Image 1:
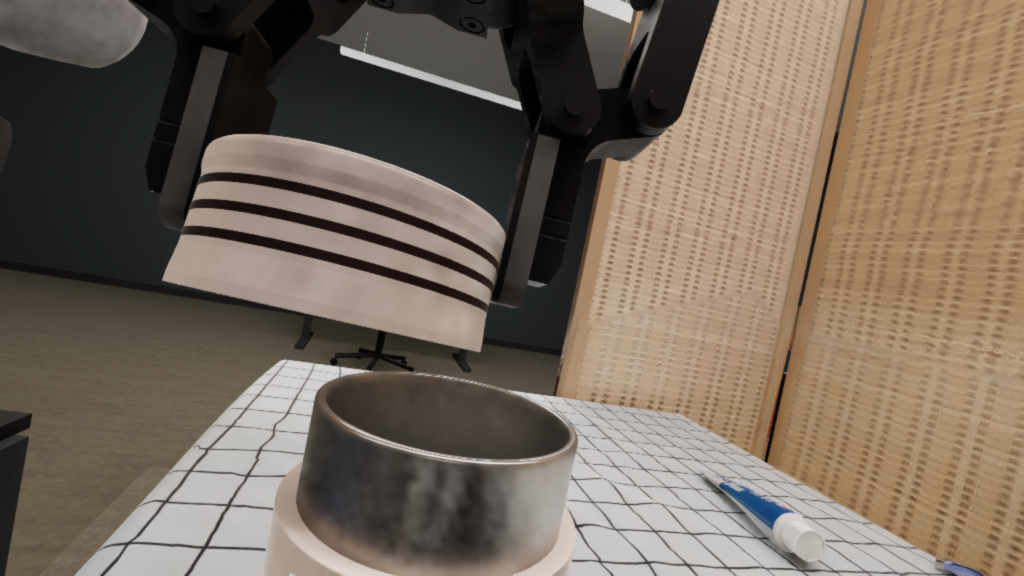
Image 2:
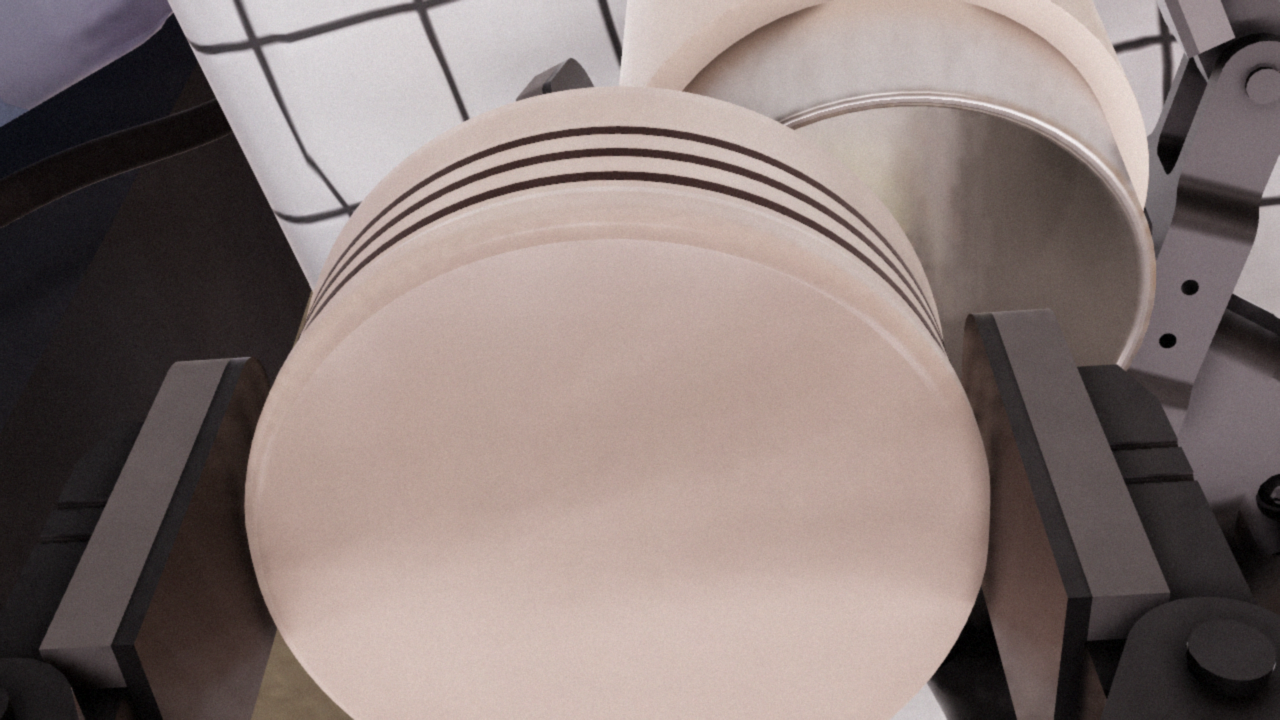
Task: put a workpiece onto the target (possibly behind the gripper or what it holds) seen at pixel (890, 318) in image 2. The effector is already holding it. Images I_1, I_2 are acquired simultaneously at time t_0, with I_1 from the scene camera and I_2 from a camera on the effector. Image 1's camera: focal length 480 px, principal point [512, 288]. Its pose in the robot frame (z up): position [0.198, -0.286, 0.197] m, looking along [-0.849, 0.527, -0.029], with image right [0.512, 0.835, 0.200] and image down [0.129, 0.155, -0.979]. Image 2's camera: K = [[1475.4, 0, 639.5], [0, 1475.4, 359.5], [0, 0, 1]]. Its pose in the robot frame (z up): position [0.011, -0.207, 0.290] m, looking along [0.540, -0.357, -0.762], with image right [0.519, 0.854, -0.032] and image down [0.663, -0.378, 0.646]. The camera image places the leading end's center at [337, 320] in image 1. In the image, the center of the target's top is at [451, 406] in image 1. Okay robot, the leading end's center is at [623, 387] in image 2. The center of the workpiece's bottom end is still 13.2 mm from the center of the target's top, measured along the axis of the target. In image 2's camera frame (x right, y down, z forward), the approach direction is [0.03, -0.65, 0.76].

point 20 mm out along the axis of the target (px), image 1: [470, 315]
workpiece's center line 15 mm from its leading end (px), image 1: [355, 253]
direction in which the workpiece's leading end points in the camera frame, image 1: [-0.22, 0.97, -0.14]
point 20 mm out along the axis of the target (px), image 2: [910, 448]
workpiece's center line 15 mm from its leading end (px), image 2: [620, 474]
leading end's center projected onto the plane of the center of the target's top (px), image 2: [628, 306]
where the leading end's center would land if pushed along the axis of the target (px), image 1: [325, 379]
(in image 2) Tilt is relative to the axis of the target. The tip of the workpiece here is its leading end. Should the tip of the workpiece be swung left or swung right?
It should be swung right.
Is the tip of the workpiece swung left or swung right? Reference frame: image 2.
It's swung left.
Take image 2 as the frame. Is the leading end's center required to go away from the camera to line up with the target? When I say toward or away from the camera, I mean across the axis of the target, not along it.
yes
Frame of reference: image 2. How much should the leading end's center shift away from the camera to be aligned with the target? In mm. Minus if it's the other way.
3.4
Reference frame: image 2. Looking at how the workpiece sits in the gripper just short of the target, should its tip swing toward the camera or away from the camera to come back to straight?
Its tip should swing 10° toward the camera.
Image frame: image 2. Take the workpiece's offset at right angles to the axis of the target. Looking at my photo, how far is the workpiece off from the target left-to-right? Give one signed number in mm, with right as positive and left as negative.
-27.7 mm
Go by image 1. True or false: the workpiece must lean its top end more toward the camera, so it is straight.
True
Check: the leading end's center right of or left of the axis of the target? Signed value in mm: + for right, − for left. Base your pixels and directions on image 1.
-27.2
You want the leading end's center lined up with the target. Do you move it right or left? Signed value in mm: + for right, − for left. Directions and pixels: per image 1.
27.2
